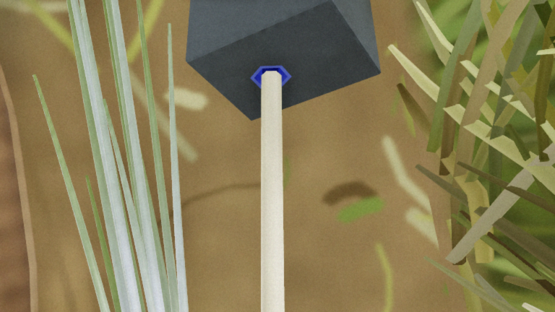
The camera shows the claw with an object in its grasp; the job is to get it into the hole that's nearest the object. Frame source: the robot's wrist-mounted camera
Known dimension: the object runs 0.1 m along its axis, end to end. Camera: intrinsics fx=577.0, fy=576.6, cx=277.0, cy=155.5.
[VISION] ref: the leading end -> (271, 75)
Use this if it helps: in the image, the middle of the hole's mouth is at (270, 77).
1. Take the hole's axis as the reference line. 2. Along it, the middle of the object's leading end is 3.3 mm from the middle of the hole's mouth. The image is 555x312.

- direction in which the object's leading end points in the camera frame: [-0.01, -0.93, 0.37]
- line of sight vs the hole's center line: 51 degrees
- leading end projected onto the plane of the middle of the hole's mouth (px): (271, 64)
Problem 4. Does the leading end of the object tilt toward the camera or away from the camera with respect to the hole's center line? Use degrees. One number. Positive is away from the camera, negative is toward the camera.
-10
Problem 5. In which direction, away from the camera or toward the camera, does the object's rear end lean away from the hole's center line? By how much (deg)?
away, 10 degrees
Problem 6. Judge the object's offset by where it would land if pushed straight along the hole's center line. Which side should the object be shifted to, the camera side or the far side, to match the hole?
The far side, 4.7 mm.
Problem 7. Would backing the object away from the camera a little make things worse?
No
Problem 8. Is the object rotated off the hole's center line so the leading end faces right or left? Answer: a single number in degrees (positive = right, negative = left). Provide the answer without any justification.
1
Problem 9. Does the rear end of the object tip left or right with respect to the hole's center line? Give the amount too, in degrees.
left, 1 degree
